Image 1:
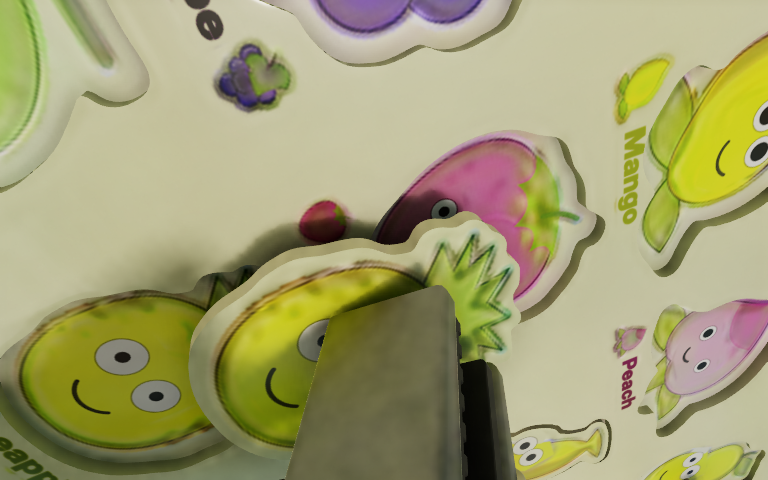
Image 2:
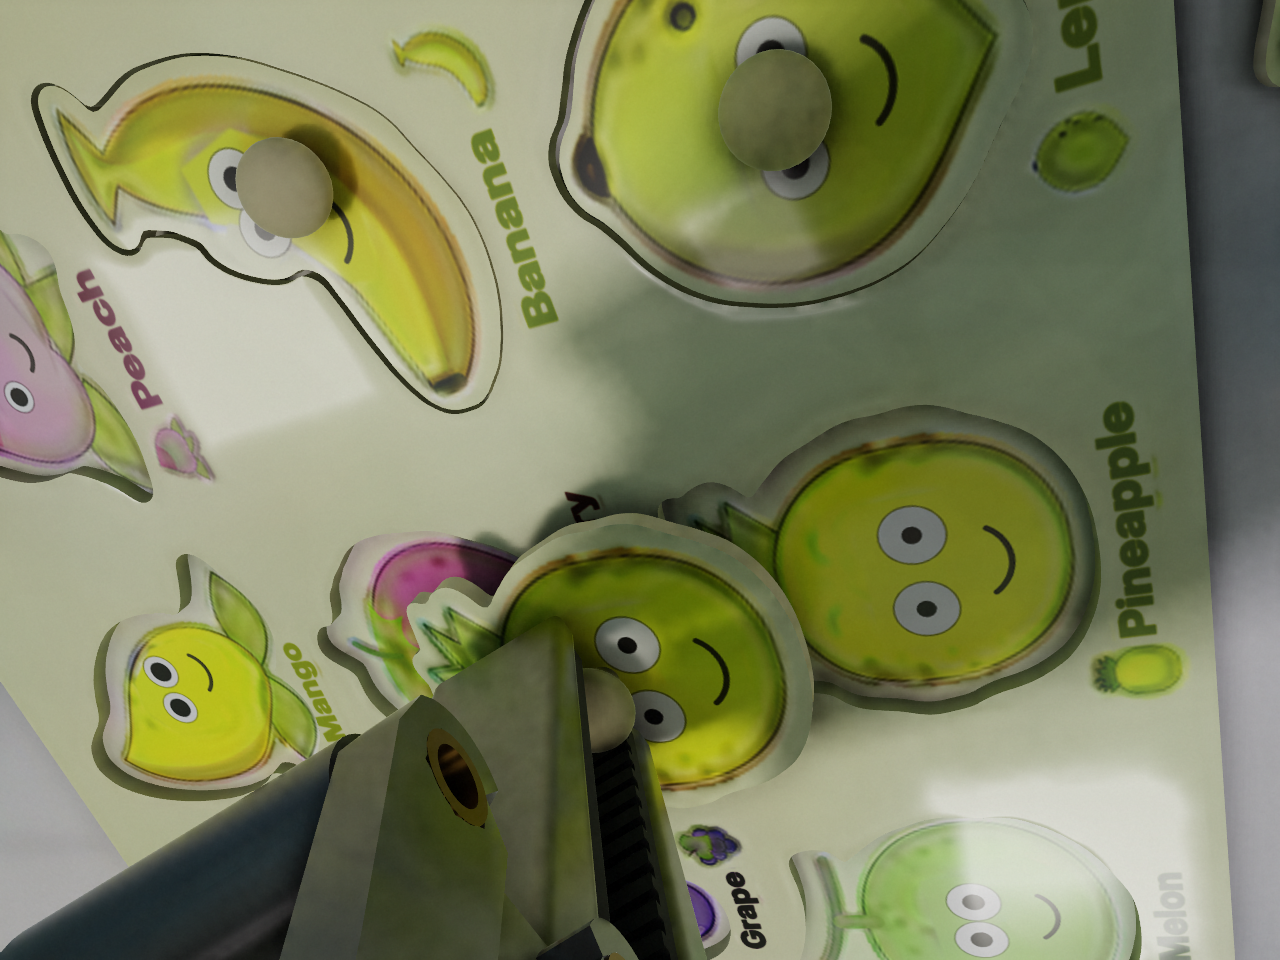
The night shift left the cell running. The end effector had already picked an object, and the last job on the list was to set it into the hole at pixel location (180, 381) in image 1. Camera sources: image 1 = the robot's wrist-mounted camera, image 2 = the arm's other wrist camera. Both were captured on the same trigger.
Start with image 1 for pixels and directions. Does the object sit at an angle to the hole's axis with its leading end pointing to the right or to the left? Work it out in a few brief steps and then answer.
Leading end at (367, 339)
10 mm back along its center line: (381, 378)
If it were straight, that would be at (379, 378)
The difference has a component of 1.7 px to the right
At about 5.63 px/mm, that's 1.7 / 5.63 = 0.3 mm
Its back end leans asin(0.3 / 10) = 2° that way, so its leading end points to the left
Final answer: Left
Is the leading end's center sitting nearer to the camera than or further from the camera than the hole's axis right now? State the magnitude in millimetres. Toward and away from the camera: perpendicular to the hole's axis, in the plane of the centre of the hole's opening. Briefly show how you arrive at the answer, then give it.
Image 1: leading end at (367, 339), hole at (180, 381)
Image 2: leading end at (605, 671), hole at (862, 580)
Let g be the gap along the axis, d the offset away from image 1's camera, and s the offset to the right in image 1
s ≈ 36.5 mm
In image 1 it looks -8.6 mm out along the axis: 0.72 g + 0.68 d - 0.16 s = -8.6
In image 2 it looks 13.7 mm out along the axis: 0.52 g - 0.84 d - 0.15 s = 13.7
Solving: g = 11.2 mm, d = -15.9 mm
Final answer: 15.9 mm nearer
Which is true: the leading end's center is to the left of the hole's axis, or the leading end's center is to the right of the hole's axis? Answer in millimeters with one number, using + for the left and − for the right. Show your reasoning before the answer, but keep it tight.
Leading end at (367, 339), hole at (180, 381)
Gap along the axis ≈ 11.3 mm
Pushed straight in, it lands at (355, 303)
Its miss has a component of 180.0 px to the right
Scale that way ≈ 4.93 px/mm
Offset = 180.0 / 4.93 = 36.5 mm
Final answer: -36.5
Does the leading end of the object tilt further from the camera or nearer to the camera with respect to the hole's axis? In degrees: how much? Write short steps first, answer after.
Leading end at (367, 339)
10 mm back along its center line: (381, 378)
If it were straight, that would be at (379, 378)
The difference has a component of 0.3 px nearer to the camera
At about 4.16 px/mm, that's 0.3 / 4.16 = 0.1 mm
Its back end leans asin(0.1 / 10) = 1° that way, so its leading end points further from the camera
Final answer: 1 degree further
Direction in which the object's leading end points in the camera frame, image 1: [-0.28, -0.49, 0.83]
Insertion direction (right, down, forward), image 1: [-0.25, -0.50, 0.83]
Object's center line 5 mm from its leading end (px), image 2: (595, 692)
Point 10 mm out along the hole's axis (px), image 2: (863, 617)
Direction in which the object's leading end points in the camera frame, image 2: [0.24, -0.42, 0.88]
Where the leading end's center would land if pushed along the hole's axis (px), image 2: (621, 629)
